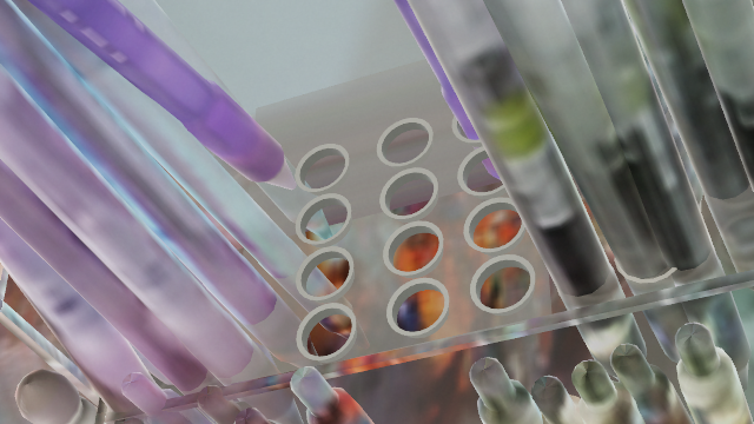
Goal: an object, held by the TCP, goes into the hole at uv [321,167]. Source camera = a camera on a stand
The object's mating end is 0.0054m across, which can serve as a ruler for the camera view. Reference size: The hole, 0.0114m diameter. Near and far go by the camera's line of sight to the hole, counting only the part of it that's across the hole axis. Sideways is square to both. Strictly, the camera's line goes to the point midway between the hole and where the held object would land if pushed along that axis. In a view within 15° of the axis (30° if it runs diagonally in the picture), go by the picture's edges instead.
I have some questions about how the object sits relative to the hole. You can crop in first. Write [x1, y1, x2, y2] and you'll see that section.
[140, 80, 370, 310]
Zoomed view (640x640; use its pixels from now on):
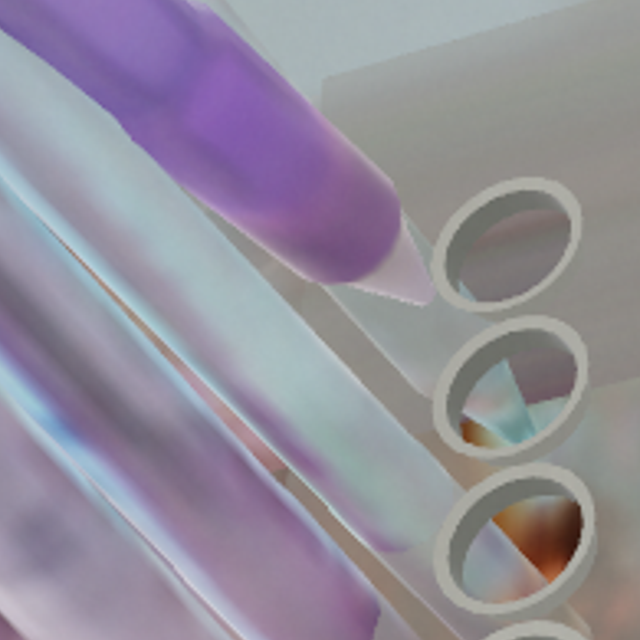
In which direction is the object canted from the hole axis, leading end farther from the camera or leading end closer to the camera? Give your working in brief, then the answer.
If it were straight, the object would be seen about 46° from end-on
It's seen about 35° from end-on
Its rear end leans 46 - 35 = 11° closer to the camera, so its leading end points farther from the camera
Final answer: Farther
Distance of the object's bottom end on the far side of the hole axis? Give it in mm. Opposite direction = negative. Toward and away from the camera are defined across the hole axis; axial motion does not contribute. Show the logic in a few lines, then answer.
Leading end at (429, 298), hole at (506, 243)
Gap along the axis ≈ 3.7 mm
Pushed straight in, it lands at (449, 324)
Its miss has a component of 31.5 px closer to the camera
Scale that way ≈ 8.49 px/mm
Offset = 31.5 / 8.49 = 3.7 mm
Final answer: -3.7
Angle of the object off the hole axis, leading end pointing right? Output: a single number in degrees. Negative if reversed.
7
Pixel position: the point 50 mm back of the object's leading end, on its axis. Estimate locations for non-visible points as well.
(117, 32)
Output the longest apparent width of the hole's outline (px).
139 px
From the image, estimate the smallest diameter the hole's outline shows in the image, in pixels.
96 px
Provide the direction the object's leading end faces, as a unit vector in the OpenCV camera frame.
[0.38, 0.35, 0.86]
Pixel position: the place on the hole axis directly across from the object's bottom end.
(487, 217)
